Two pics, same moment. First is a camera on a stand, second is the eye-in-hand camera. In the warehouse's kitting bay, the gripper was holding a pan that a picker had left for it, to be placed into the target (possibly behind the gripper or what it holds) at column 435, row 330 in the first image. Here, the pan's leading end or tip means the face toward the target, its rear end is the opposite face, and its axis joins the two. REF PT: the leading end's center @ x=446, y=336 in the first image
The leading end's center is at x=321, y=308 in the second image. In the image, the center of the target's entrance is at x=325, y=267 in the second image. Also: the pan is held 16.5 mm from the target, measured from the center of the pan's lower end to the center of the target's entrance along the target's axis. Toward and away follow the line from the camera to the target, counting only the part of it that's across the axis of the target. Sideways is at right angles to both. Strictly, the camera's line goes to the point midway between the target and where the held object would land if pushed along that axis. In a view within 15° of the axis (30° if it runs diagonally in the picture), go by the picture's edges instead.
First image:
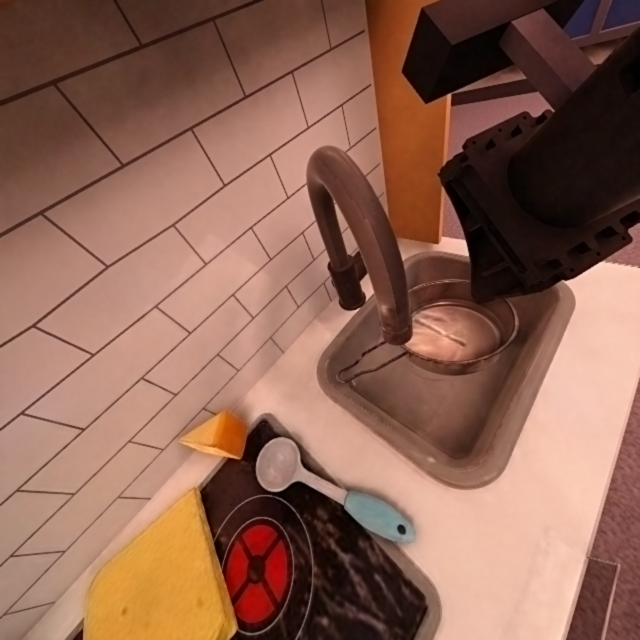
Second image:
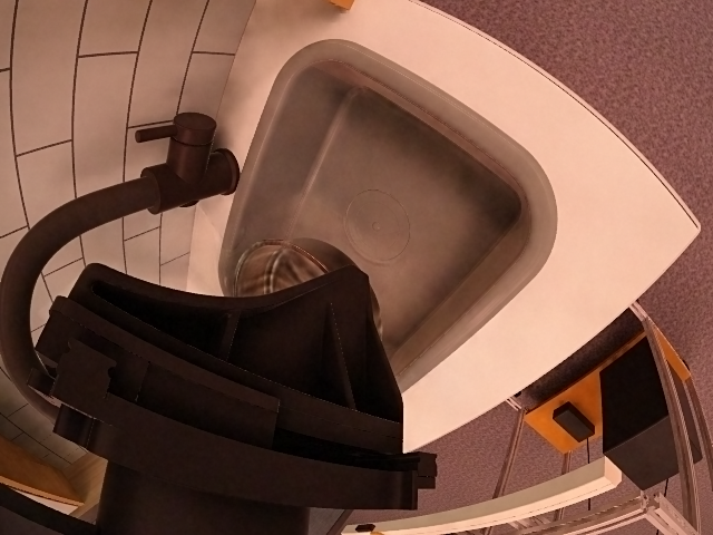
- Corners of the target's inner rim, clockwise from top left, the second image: x=299, y=38, x=564, y=215, x=348, y=418, x=218, y=291
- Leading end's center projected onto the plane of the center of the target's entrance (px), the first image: x=445, y=345
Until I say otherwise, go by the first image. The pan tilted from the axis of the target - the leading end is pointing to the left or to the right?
Right
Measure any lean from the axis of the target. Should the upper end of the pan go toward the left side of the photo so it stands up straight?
No
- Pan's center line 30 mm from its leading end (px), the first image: x=446, y=314
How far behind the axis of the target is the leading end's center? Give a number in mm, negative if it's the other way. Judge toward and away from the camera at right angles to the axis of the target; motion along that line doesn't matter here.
-18
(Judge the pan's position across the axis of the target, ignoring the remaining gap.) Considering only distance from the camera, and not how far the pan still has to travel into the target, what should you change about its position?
Move it farther from the camera
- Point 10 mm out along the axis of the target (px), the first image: x=435, y=324
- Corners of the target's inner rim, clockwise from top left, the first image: x=416, y=250, x=571, y=281, x=473, y=490, x=313, y=373
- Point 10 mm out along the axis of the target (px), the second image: x=315, y=273
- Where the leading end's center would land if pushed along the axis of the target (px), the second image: x=336, y=296
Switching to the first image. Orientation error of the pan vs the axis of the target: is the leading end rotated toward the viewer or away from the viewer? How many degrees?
Toward, 4°
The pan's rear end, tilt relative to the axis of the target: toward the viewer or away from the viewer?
Away
